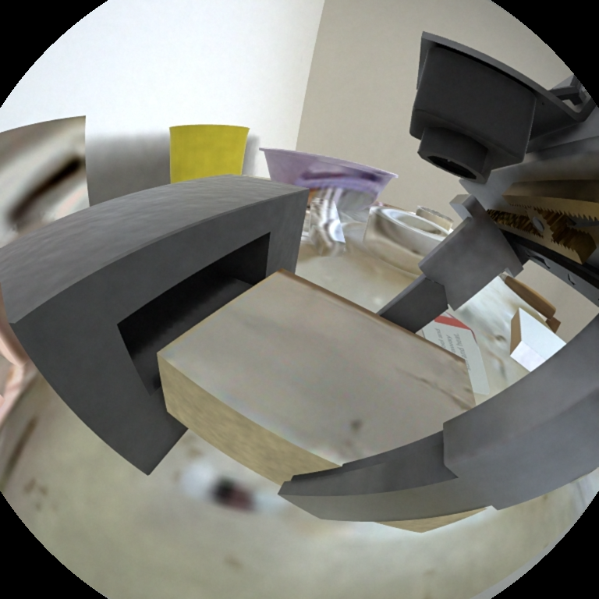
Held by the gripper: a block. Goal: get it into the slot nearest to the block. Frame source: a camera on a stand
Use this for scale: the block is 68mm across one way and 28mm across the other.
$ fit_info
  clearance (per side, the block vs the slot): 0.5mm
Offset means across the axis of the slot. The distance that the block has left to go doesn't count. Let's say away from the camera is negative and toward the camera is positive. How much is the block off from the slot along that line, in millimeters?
-10 mm
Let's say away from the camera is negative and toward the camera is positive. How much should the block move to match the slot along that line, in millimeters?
+10 mm
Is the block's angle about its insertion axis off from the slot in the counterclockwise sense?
No.
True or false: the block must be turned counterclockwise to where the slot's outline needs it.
True
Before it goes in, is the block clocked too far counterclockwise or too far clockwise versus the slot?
clockwise
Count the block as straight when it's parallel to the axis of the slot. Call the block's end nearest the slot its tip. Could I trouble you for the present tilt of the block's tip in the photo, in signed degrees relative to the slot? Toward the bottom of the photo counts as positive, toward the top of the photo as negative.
-4.2°
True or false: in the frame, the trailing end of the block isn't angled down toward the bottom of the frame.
False
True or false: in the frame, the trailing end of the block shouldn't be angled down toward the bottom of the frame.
True
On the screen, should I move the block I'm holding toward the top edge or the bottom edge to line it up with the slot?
top
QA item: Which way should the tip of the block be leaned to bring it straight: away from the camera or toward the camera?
The tip should be leaned 4.1° away from the camera.
